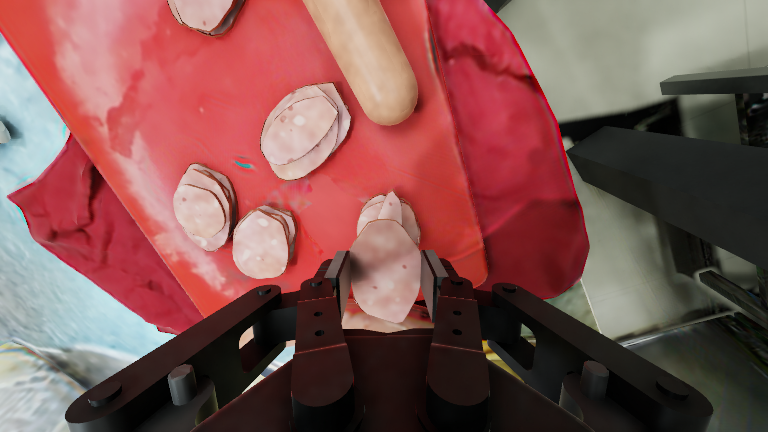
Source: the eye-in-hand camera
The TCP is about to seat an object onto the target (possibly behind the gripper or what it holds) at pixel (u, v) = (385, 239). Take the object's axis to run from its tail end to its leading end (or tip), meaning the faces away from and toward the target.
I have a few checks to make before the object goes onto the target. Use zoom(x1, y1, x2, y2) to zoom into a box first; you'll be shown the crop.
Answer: zoom(290, 110, 530, 350)
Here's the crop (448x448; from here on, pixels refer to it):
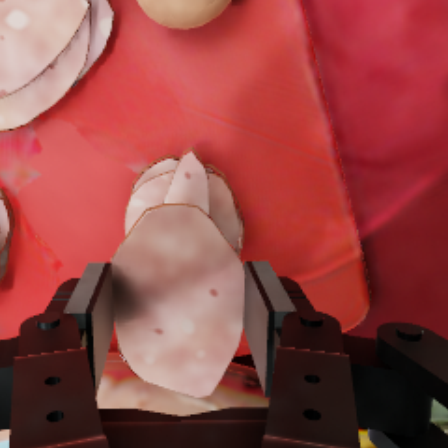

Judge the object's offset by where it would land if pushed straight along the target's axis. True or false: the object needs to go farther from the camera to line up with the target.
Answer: True

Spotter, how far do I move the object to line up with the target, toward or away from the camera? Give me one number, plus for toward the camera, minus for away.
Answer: -1.4 mm

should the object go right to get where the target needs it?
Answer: no

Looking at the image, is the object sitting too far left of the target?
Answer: No

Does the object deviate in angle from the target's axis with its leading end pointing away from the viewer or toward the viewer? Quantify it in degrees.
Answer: Away, 9°

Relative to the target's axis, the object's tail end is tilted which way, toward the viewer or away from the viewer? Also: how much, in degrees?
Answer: Toward, 9°
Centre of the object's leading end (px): [177, 302]
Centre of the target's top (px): [178, 242]
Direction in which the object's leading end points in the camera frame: [-0.01, -0.27, 0.96]
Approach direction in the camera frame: [0.11, -0.39, 0.92]
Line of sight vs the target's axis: 29°
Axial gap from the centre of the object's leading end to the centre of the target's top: 40.1 mm
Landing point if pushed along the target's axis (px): [188, 241]
